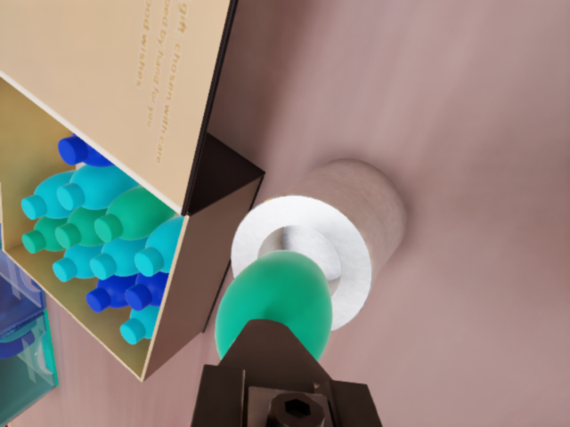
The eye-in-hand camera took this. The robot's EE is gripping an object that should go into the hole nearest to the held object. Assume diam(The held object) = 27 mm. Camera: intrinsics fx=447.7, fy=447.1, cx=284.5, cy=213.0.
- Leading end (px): (287, 287)
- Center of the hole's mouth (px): (297, 267)
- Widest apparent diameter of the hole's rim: 88 px
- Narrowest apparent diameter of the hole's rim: 78 px
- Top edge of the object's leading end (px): (286, 248)
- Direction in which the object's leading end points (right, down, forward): [0.18, -0.28, 0.94]
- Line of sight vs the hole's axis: 27 degrees
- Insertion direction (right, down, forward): [0.32, -0.23, 0.92]
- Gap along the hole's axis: 24.3 mm
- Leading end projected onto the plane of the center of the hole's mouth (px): (310, 259)
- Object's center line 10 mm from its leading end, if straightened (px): (274, 302)

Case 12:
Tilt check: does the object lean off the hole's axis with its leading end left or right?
Left

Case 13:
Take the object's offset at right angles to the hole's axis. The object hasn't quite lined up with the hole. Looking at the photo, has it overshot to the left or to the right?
It has overshot to the right.

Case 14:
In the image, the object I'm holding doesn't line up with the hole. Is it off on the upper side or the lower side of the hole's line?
upper

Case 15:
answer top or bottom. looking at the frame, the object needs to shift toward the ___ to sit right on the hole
bottom
